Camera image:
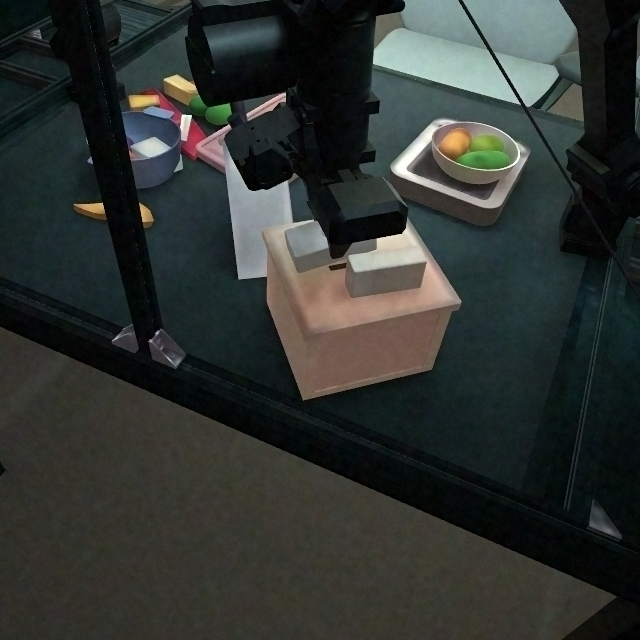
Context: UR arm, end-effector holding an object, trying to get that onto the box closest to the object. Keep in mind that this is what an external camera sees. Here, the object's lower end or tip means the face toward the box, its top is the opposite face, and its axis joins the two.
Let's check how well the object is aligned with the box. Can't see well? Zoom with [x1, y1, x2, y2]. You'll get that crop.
[150, 100, 540, 490]
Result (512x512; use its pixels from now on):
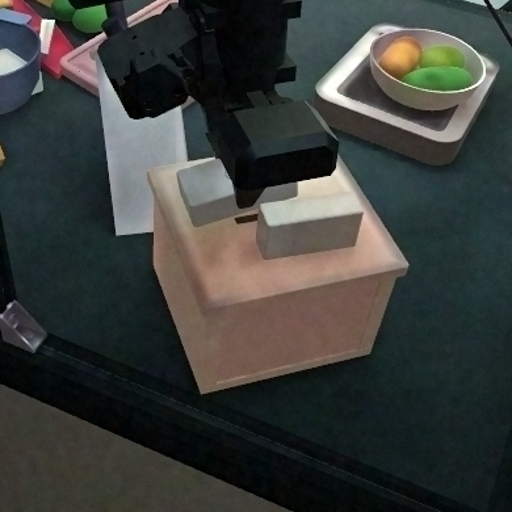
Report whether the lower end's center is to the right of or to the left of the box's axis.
left
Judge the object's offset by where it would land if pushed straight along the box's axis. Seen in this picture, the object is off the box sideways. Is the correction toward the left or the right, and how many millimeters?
Toward the right, 27 mm
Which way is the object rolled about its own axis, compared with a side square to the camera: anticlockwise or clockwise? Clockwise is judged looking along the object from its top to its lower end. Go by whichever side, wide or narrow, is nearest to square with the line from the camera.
anticlockwise
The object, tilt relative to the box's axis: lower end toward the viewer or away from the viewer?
away
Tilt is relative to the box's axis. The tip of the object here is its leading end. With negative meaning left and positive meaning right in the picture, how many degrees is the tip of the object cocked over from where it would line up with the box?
9°
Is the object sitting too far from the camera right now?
No
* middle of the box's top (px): [272, 213]
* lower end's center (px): [238, 194]
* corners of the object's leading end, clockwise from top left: [178, 192], [279, 161], [299, 196], [194, 229]
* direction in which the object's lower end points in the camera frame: [0.10, 0.61, 0.78]
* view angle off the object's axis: 45°
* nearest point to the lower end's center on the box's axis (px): [275, 193]
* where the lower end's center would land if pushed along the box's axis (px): [236, 215]
